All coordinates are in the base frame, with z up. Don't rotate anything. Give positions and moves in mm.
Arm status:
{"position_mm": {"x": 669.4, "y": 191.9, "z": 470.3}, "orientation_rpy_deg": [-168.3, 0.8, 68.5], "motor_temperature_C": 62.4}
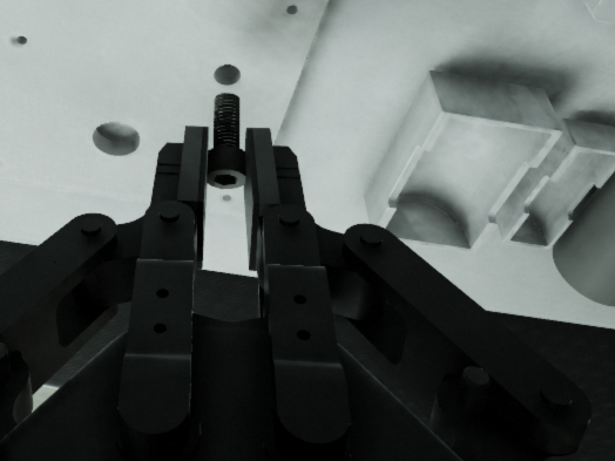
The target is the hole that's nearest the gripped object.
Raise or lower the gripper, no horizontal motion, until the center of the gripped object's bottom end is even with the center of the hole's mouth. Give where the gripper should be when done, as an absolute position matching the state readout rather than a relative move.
{"x": 669.4, "y": 191.9, "z": 453.6}
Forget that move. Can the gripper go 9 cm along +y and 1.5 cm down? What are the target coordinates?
{"x": 669.4, "y": 281.9, "z": 455.3}
